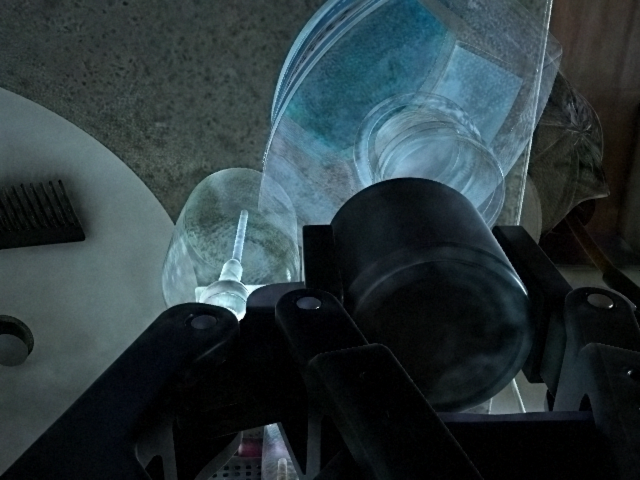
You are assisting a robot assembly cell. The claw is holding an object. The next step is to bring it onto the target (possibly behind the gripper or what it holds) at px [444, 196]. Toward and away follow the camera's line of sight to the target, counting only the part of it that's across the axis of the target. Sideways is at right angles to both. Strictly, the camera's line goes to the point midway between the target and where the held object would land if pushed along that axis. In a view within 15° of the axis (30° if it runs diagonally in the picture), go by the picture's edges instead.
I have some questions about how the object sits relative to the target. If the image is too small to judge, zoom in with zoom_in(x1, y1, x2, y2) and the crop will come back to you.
zoom_in(260, 0, 630, 370)
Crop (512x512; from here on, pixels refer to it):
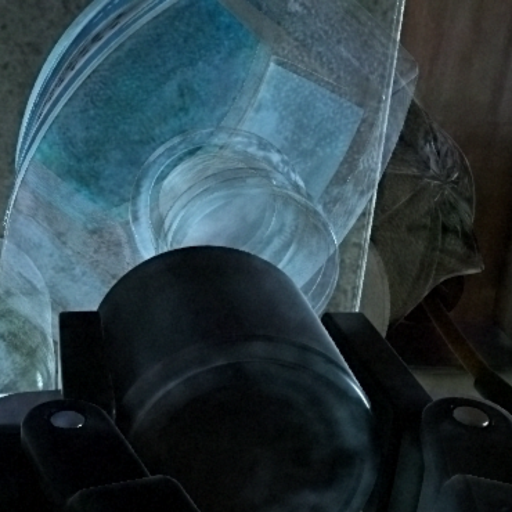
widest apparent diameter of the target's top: 175 px
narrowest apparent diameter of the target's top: 157 px
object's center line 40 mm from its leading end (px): [243, 460]
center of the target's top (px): [254, 271]
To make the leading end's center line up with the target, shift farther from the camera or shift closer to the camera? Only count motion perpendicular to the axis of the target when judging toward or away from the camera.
closer
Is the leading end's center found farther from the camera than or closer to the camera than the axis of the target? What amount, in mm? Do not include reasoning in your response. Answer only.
farther, 1.8 mm
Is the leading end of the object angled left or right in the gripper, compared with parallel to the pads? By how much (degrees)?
right, 1 degree
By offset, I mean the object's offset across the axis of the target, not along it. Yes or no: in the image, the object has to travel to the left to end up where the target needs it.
No
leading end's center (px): [201, 351]
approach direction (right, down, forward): [-0.04, -0.39, 0.92]
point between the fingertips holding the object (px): [203, 355]
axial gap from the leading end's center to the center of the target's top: 18.8 mm
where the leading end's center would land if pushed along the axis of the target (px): [187, 313]
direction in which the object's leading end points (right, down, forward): [-0.04, -0.38, 0.92]
